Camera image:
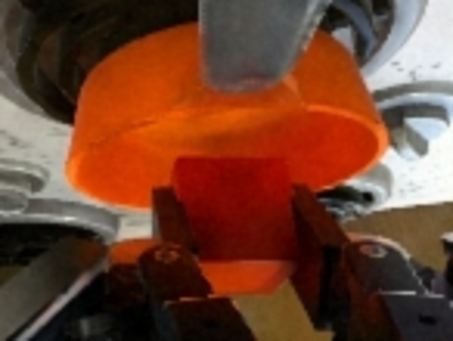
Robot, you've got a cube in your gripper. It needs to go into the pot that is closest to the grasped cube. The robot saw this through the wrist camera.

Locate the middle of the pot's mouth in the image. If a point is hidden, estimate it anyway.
(222, 169)

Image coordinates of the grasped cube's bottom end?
(221, 179)

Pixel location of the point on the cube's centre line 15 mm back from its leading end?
(226, 229)

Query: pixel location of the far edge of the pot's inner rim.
(226, 207)

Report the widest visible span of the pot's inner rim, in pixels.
303

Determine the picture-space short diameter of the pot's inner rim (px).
95

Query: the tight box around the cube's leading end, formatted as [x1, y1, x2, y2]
[162, 154, 288, 201]

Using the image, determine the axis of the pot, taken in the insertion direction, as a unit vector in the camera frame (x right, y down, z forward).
[-0.04, -0.93, 0.37]

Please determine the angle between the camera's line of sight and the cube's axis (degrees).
65

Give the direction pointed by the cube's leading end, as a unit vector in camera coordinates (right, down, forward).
[-0.01, -0.87, 0.50]

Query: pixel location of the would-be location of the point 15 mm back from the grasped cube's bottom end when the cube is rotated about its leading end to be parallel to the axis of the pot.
(227, 231)

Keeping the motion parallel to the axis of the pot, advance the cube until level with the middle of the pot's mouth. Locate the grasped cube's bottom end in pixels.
(220, 169)

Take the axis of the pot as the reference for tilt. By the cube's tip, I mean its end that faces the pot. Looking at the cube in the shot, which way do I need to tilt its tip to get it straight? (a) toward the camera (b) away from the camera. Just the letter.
a

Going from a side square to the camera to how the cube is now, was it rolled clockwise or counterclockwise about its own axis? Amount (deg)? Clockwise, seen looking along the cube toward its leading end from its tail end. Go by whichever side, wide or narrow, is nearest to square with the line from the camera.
14° clockwise

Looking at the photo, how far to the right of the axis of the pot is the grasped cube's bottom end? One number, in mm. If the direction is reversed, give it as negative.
-0.6

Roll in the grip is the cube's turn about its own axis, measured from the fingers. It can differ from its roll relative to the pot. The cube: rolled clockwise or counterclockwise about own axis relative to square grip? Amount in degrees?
3° clockwise

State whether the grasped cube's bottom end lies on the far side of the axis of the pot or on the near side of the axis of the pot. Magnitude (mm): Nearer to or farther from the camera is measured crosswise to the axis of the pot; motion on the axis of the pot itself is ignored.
Unclear from this view: probably between 6.0 mm to the near side and 6.0 mm to the far side. I'd look again from closer, or from another side.
